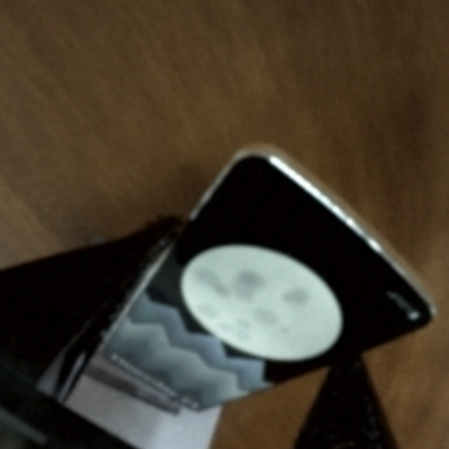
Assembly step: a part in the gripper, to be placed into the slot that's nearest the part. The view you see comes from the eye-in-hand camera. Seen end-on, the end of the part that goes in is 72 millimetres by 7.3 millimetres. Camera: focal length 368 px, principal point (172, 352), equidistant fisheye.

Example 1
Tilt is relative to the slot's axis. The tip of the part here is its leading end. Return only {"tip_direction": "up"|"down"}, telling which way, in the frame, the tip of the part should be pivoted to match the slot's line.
{"tip_direction": "up"}
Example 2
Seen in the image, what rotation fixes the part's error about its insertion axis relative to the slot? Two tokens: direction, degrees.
anticlockwise 6
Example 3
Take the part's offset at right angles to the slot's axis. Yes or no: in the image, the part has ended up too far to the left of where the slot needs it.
No
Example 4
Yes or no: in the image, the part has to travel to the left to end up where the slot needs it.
Yes
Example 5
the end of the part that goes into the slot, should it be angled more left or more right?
right
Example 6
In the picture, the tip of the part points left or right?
left
